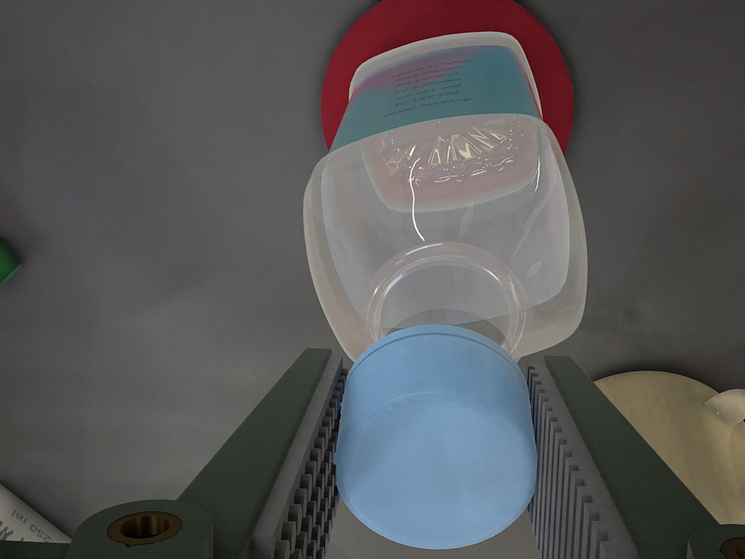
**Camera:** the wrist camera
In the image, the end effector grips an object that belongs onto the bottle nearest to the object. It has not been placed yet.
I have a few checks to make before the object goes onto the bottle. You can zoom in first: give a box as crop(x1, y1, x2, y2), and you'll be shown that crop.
crop(240, 129, 670, 559)
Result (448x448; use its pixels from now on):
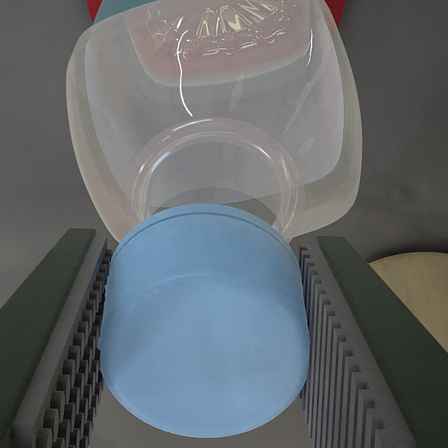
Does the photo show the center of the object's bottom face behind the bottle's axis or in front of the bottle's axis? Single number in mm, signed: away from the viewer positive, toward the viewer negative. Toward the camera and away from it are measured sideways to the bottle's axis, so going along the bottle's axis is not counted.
+1.7
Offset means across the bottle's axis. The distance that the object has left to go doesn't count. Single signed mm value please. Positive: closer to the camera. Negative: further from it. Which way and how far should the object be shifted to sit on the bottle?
1.7
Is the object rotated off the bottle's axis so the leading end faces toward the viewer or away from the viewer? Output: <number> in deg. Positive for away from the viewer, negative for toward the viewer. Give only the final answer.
-1
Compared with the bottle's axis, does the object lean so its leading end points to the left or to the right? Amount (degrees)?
Left, 1°
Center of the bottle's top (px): (213, 202)
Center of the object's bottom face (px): (203, 285)
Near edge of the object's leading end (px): (204, 201)
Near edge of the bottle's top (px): (215, 119)
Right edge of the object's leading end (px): (301, 287)
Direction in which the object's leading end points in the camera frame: [0.07, -0.47, 0.88]
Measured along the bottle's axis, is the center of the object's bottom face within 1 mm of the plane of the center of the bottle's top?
No
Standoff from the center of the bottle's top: 24.4 mm
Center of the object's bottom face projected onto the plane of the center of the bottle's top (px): (205, 209)
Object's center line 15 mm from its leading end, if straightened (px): (202, 344)
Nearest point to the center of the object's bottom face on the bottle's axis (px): (213, 276)
